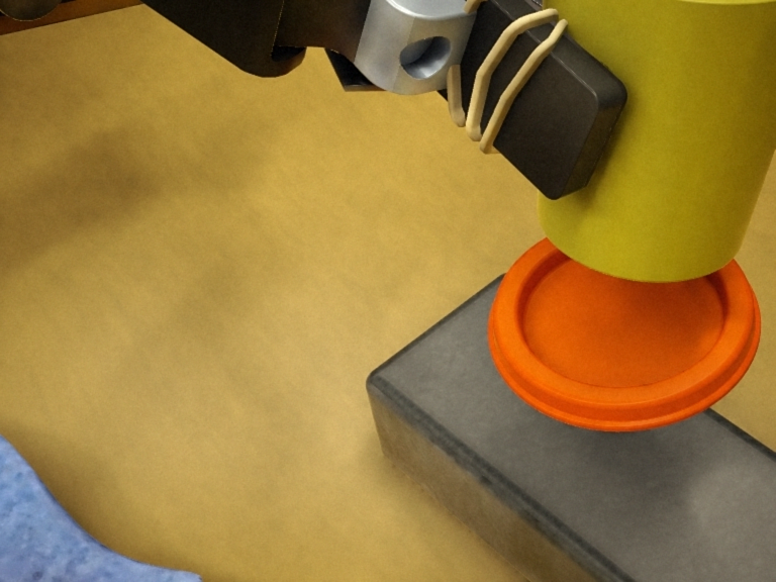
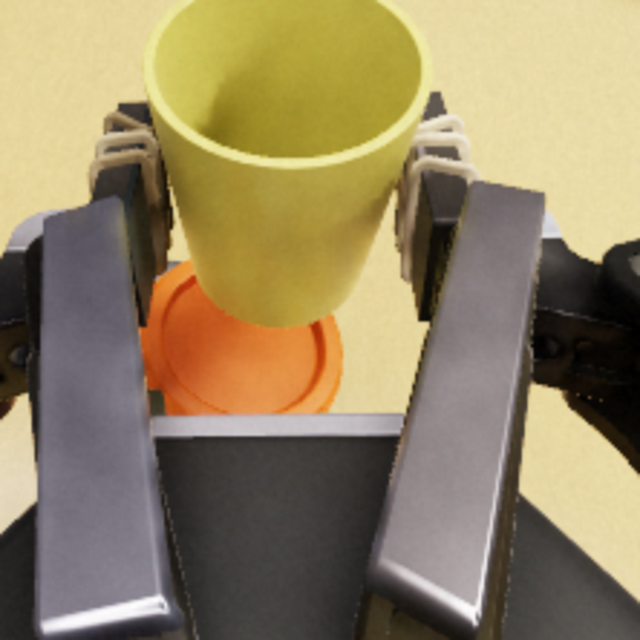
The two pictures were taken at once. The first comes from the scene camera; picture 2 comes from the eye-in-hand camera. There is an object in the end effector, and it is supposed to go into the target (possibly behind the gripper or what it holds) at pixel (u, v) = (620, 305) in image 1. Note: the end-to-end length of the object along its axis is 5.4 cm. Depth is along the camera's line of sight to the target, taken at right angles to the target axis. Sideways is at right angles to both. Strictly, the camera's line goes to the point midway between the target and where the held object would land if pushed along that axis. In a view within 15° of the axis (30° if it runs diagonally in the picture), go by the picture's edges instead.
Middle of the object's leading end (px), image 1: (639, 222)
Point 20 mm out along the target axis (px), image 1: (616, 230)
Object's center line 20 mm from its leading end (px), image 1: (657, 125)
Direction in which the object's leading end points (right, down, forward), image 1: [-0.05, 0.79, 0.61]
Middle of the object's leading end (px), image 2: (277, 256)
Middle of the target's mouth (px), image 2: (245, 336)
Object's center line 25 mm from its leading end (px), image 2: (281, 179)
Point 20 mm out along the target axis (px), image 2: (268, 294)
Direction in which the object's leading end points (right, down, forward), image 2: [-0.01, 0.55, 0.84]
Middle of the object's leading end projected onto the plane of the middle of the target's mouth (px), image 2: (247, 315)
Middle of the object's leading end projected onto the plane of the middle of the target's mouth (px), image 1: (643, 321)
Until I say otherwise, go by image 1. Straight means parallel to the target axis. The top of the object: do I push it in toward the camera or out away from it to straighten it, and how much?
In toward the camera, 10 degrees
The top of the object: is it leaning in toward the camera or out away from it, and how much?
Out away from the camera, 10 degrees
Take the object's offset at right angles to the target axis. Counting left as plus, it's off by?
-4.0 mm
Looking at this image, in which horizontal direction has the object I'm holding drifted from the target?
To the right.
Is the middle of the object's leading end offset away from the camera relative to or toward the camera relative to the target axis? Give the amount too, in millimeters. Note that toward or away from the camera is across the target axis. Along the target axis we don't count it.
Toward, 4.4 mm
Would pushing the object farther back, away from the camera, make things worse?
No
